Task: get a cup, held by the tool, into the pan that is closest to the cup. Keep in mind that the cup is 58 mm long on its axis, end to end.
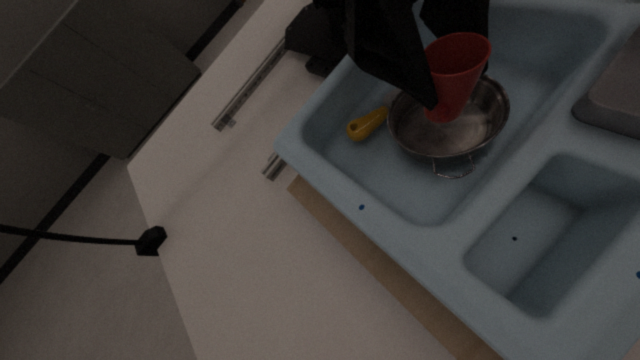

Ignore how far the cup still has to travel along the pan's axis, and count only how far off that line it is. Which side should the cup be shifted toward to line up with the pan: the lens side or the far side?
the far side

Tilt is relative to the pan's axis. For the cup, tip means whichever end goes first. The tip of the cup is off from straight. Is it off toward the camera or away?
toward

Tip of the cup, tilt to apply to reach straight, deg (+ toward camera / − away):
-3°

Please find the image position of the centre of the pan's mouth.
(441, 110)

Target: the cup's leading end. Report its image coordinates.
(442, 110)

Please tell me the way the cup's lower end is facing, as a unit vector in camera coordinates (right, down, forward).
[0.37, 0.40, 0.84]

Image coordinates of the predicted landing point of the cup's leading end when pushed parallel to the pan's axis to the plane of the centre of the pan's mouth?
(442, 112)

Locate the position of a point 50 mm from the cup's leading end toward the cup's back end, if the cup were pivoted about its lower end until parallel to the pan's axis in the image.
(449, 66)
